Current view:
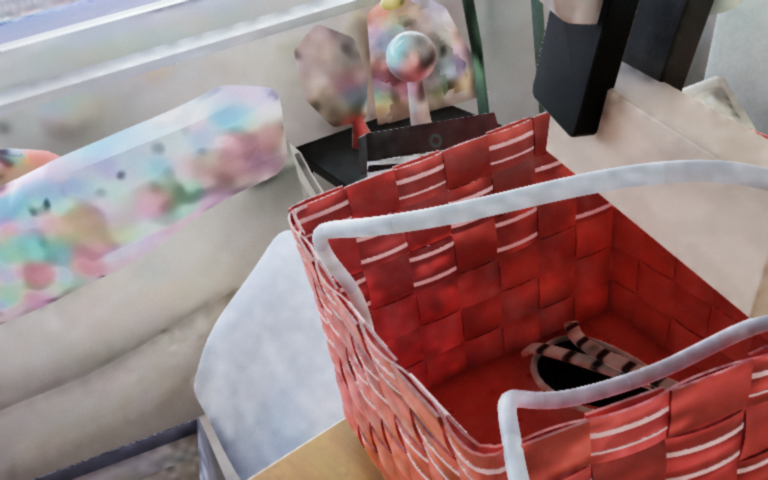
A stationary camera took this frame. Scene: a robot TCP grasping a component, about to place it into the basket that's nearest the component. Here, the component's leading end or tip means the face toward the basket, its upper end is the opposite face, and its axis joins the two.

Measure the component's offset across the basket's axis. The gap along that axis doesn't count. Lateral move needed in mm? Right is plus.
-19 mm
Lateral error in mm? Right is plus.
19 mm
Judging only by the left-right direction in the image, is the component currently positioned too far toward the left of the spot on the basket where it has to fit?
No
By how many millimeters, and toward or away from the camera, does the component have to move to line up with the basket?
23 mm away from the camera.
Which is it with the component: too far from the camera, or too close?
Too close to the camera, 23 mm.
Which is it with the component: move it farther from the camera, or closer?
Move it farther from the camera, 23 mm.
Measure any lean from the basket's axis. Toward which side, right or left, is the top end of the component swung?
right
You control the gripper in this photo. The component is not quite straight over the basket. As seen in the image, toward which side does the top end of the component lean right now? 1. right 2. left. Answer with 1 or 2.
1
